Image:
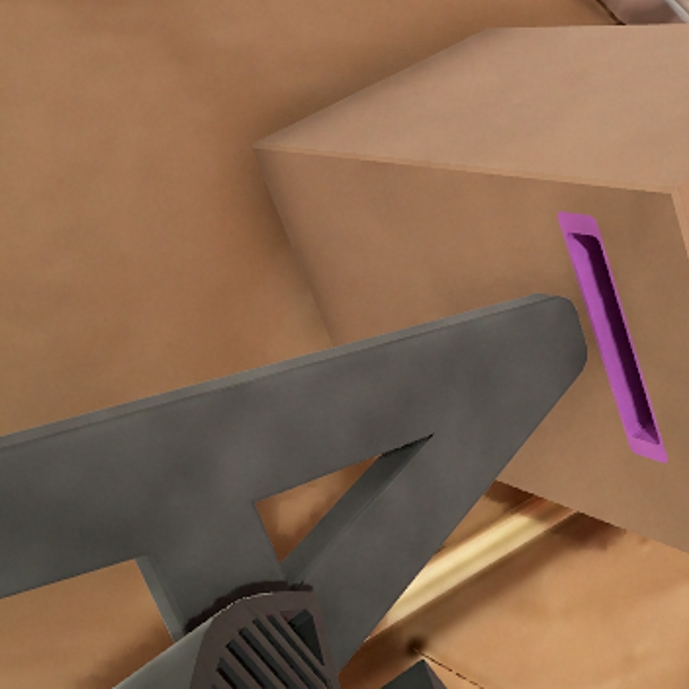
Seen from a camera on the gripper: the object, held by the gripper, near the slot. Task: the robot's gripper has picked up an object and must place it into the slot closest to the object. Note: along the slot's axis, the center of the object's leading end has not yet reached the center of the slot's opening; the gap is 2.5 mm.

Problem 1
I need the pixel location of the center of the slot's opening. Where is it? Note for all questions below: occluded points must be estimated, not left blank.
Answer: (614, 341)
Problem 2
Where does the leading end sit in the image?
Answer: (569, 325)
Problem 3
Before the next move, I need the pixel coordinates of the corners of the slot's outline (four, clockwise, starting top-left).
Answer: (564, 231), (598, 236), (661, 446), (628, 436)
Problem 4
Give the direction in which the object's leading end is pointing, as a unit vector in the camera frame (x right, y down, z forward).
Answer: [0.65, -0.46, 0.60]
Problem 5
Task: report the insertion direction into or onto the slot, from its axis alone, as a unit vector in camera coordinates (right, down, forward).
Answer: [0.71, -0.48, 0.52]
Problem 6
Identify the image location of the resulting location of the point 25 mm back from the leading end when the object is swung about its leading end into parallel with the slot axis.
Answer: (364, 463)
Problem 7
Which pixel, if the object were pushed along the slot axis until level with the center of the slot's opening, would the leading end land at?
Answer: (588, 312)
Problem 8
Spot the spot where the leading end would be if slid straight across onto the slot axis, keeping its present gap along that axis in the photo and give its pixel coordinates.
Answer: (596, 354)
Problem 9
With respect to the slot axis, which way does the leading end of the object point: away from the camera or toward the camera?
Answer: Away
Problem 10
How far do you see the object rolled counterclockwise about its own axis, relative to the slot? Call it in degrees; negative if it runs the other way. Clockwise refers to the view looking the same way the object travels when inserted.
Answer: -1
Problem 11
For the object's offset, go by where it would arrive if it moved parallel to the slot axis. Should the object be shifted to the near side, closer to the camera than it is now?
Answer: Yes
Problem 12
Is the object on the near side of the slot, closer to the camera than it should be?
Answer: No
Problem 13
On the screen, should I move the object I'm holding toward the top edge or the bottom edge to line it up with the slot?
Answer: bottom
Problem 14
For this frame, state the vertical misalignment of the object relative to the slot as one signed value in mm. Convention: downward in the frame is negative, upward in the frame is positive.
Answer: +3.7 mm
